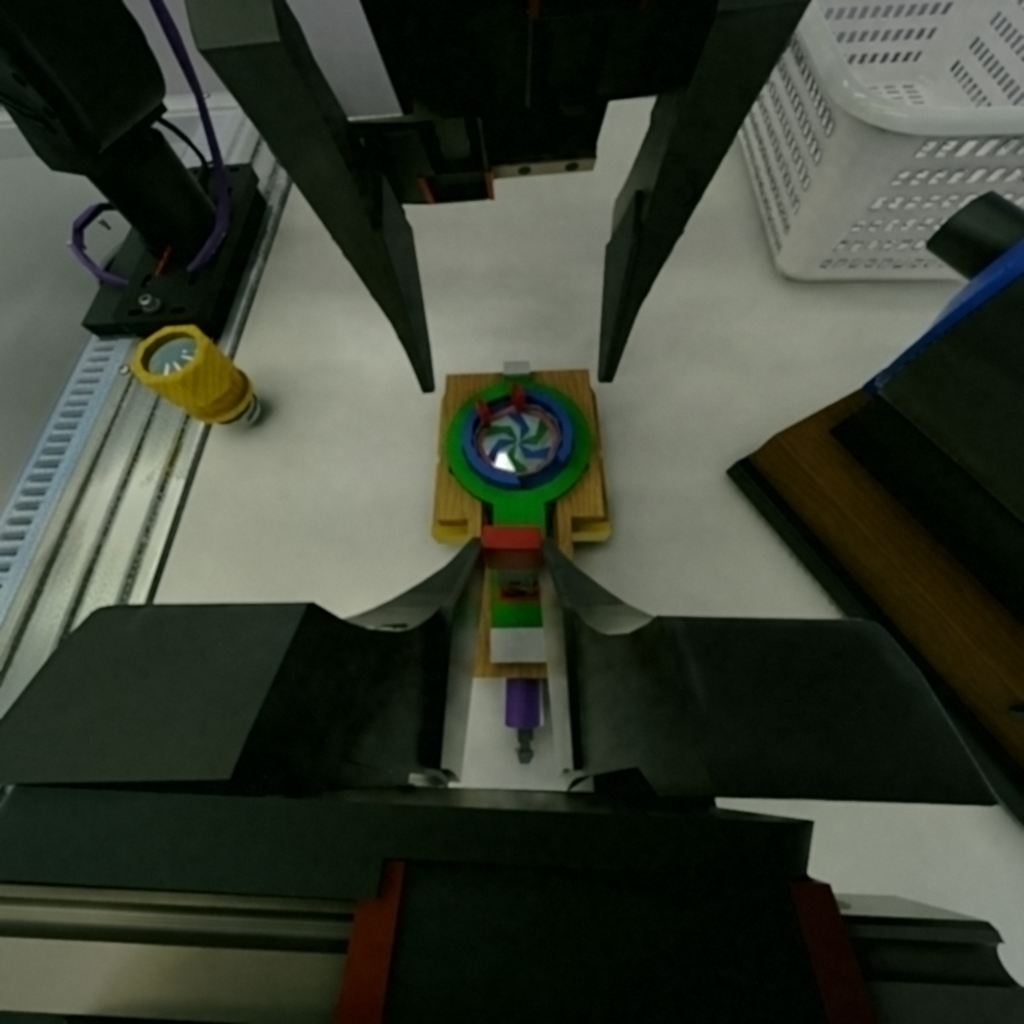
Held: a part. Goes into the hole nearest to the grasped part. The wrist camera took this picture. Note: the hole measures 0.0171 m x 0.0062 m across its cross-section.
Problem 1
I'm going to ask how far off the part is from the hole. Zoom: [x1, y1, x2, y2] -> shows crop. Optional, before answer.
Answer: [460, 520, 560, 620]
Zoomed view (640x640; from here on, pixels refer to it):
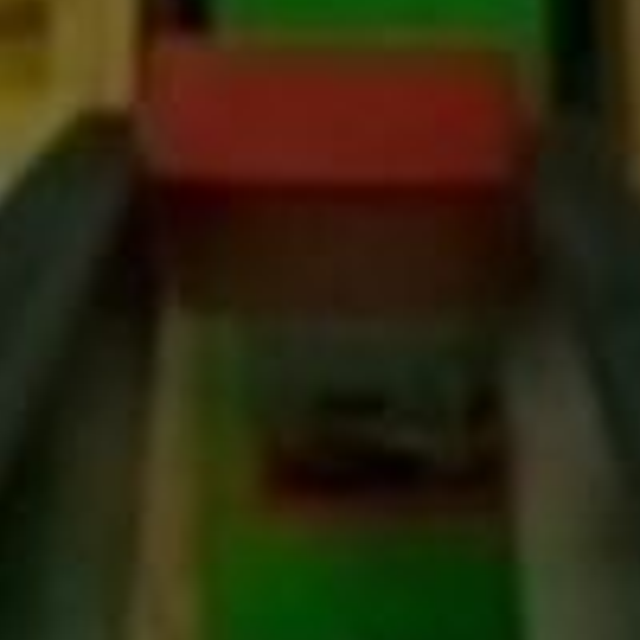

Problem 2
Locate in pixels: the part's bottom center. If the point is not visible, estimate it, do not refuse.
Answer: (351, 417)

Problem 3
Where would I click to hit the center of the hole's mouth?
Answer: (386, 449)

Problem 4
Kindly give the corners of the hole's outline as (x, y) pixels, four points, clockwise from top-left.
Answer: (273, 408), (498, 404), (501, 490), (273, 494)

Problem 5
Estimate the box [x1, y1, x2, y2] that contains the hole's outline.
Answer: [273, 404, 501, 494]

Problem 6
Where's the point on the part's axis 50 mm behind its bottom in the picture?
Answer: (334, 122)

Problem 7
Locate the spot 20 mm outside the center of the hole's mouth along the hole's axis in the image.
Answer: (379, 404)

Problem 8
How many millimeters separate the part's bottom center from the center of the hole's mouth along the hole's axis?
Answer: Unclear when looking along the axis: roughly 0 to 7 mm. A side view would settle it.

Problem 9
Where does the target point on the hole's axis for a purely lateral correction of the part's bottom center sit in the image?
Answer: (384, 439)

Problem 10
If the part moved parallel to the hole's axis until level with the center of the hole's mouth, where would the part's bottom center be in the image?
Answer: (353, 427)

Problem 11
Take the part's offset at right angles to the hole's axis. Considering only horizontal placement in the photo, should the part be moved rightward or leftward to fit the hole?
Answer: It should be moved rightward.

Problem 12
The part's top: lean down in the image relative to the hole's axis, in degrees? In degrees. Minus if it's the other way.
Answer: -10

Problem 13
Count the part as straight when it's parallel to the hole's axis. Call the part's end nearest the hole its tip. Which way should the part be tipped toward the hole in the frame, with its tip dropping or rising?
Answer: rising

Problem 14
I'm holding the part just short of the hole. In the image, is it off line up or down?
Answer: up

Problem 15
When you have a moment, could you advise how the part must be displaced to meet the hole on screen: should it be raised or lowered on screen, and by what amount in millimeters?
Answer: Lowered, 2 mm
